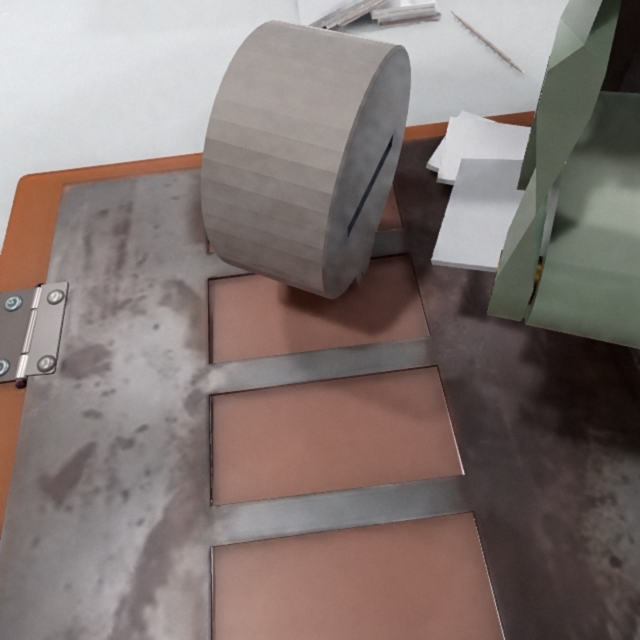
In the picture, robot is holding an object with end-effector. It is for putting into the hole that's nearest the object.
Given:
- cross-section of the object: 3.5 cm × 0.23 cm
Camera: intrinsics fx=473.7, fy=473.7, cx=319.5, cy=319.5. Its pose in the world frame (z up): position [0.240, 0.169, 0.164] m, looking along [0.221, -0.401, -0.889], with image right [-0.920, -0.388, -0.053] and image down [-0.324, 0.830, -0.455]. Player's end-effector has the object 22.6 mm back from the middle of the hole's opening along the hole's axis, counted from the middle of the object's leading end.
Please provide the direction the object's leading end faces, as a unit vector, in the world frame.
[0.97, 0.03, -0.26]
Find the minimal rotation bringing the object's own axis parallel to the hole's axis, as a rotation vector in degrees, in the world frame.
[0, -15, -2]
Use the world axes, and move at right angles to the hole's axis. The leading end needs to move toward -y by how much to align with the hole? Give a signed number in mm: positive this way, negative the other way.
0
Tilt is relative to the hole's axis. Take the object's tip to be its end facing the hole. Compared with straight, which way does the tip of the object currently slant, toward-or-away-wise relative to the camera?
Away from the camera
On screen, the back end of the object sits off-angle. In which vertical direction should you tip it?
Down
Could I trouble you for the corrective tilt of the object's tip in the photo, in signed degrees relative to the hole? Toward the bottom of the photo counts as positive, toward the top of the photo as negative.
-11°
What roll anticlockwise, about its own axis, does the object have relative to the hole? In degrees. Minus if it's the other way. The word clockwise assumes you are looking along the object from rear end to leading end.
6
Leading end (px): (447, 209)
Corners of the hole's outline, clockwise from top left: (393, 133), (392, 145), (347, 238), (347, 228)
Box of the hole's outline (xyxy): [347, 133, 393, 238]
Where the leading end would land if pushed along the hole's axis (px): (371, 188)
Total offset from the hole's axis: 2 mm
